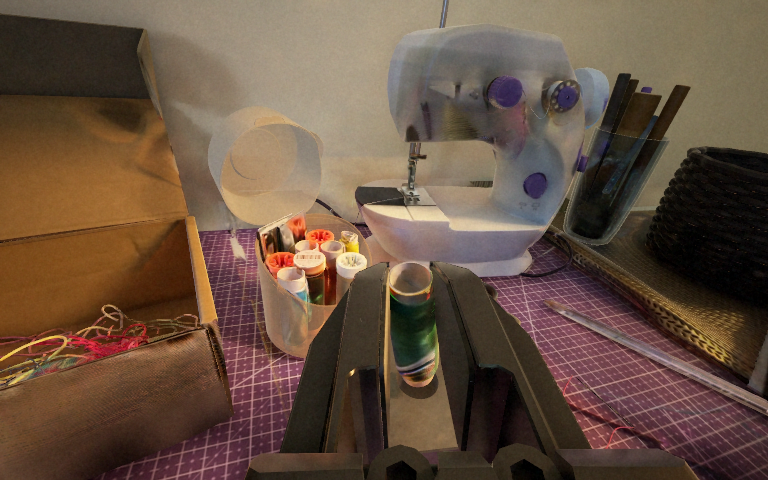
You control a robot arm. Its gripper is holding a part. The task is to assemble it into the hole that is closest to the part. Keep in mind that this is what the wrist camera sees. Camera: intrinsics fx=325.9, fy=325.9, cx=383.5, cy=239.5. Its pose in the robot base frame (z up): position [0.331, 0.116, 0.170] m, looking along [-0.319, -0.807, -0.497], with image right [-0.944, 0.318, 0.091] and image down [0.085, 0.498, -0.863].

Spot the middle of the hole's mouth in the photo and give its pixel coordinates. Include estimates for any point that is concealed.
(417,379)

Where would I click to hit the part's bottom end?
(417,371)

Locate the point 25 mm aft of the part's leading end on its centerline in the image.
(414,336)

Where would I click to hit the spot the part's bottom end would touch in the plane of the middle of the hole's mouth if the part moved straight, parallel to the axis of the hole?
(414,387)

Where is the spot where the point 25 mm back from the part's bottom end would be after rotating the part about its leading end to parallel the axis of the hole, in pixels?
(427,325)

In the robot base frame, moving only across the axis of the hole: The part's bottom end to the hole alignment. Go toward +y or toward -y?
-y

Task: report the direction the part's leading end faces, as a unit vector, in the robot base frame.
[-0.24, -0.12, -0.96]

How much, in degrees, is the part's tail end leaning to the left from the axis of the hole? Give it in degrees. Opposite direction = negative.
8

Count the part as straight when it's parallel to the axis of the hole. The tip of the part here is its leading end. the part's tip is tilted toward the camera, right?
no

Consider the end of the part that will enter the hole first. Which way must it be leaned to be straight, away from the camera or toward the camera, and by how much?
Toward the camera, 14°

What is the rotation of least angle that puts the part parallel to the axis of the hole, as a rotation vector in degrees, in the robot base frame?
[7, -14, 0]

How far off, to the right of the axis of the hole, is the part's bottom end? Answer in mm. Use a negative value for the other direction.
-1

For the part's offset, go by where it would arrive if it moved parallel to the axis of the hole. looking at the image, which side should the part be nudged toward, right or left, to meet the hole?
right

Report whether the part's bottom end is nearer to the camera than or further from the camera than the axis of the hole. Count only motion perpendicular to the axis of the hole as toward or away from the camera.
Nearer

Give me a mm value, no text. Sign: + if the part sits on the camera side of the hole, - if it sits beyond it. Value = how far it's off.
4
